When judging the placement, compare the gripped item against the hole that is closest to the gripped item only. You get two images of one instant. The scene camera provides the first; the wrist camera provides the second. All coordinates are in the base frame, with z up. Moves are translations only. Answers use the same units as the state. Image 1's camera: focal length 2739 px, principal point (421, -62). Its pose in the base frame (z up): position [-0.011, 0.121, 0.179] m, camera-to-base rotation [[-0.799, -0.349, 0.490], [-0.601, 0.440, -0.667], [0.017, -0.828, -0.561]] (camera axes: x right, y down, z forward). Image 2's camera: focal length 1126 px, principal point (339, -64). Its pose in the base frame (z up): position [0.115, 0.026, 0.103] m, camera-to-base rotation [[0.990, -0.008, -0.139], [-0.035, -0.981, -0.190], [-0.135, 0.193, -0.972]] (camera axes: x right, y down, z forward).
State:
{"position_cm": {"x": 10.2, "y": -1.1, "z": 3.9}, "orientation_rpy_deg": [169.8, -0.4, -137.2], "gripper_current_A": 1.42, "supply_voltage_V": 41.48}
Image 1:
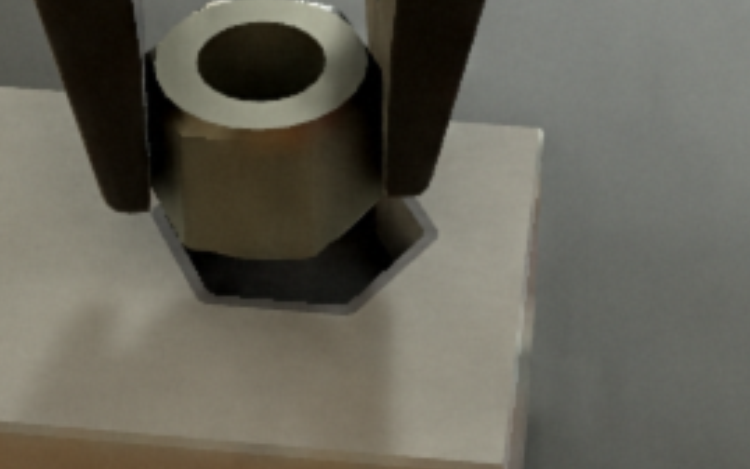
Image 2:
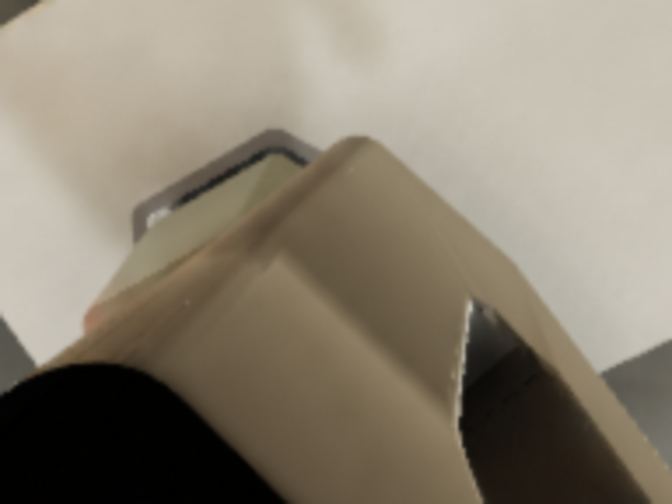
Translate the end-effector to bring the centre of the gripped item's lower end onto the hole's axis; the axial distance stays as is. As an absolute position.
{"x": 10.1, "y": -1.3, "z": 3.9}

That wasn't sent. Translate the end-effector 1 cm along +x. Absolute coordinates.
{"x": 11.2, "y": -1.1, "z": 3.9}

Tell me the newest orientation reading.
[169.8, -0.4, -137.2]
